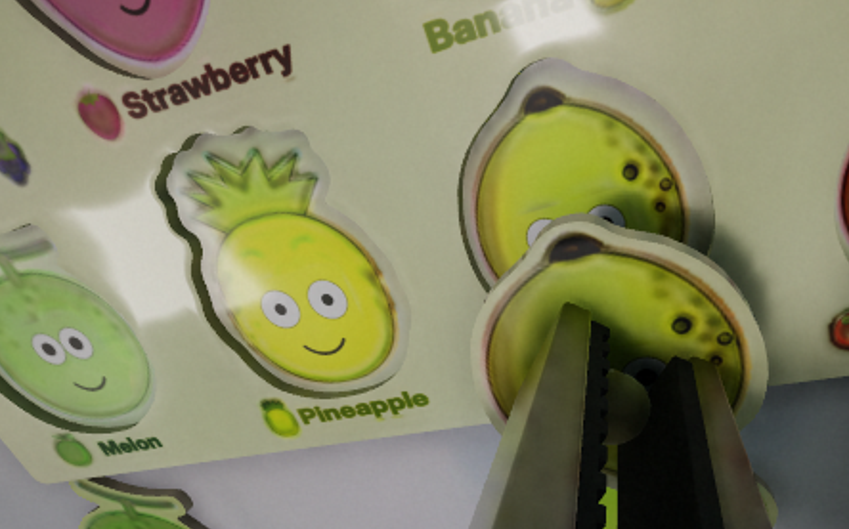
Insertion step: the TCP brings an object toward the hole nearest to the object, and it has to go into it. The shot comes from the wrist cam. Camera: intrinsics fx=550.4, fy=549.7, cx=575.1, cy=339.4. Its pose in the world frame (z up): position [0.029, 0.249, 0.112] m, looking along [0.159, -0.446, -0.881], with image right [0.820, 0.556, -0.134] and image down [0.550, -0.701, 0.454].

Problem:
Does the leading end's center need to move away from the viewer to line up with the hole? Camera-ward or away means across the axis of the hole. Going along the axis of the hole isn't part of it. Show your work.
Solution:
Leading end at [613, 367], hole at [581, 220]
Gap along the axis ≈ 23.9 mm
Pushed straight in, it lands at [621, 311]
Its miss has a component of 77.0 px away from the viewer
Scale that way ≈ 4.65 px/mm
Offset = 77.0 / 4.65 = 16.6 mm
=> No
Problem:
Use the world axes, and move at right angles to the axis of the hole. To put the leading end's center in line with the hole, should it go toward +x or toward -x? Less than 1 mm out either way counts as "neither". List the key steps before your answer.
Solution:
Move to the right ≈ -12.7 mm, along [0.93, 0.36, 0.00]
Move away from the viewer ≈ -16.6 mm, along [0.36, -0.93, 0.00]
x: -12.7 × 0.93 + -16.6 × 0.36 = -17.8 mm
=> -x
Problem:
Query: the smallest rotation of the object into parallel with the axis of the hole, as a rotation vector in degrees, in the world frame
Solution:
[-4, -7, 0]
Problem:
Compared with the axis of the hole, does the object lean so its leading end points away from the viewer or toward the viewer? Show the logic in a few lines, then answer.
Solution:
If it were straight, the object would be seen about 30° from end-on
It's seen about 37° from end-on
Its rear end leans 37 - 30 = 7° away from the viewer, so its leading end points toward the viewer
=> Toward
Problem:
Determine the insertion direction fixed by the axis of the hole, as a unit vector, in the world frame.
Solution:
[0.00, 0.00, -1.00]
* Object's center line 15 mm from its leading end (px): [611, 428]
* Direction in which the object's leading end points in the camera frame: [0.08, -0.57, 0.82]
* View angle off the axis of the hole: 17°
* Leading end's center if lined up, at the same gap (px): [562, 260]
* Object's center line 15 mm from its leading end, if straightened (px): [606, 417]
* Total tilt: 8°
